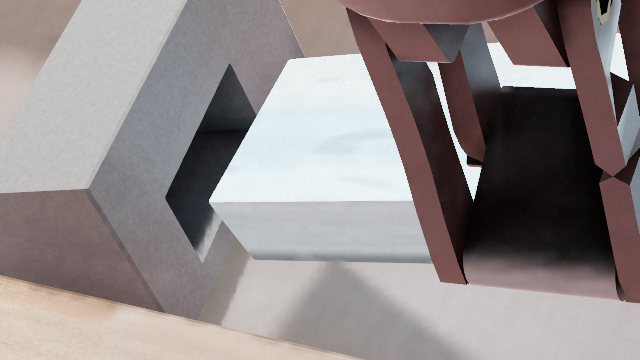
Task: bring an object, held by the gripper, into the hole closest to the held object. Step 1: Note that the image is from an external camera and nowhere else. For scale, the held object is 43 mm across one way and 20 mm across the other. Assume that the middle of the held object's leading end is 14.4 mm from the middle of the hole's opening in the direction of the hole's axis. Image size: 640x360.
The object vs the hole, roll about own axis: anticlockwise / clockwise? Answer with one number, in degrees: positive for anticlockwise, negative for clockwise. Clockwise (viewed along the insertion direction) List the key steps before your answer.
Across its leading end, its midline runs from x=230, y=232 to x=309, y=88
Matched to the hole, that would run from x=227, y=228 to x=311, y=92
So it's rolled about 3° anticlockwise
=> +3
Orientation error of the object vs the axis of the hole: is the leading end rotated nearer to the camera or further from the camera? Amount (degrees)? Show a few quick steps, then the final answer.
If it were straight, the object would be seen about 62° from end-on
It's seen about 50° from end-on
Its back end leans 62 - 50 = 12° nearer to the camera, so its leading end points further from the camera
=> 12° further
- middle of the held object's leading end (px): x=271, y=158
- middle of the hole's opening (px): x=216, y=160
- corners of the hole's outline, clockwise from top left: x=229, y=62, x=262, y=127, x=202, y=263, x=164, y=197
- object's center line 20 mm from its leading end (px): x=342, y=156
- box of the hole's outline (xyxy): [164, 62, 262, 263]
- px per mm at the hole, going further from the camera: 2.2
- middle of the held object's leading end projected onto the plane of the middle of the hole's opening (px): x=215, y=161
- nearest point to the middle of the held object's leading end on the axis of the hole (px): x=272, y=157
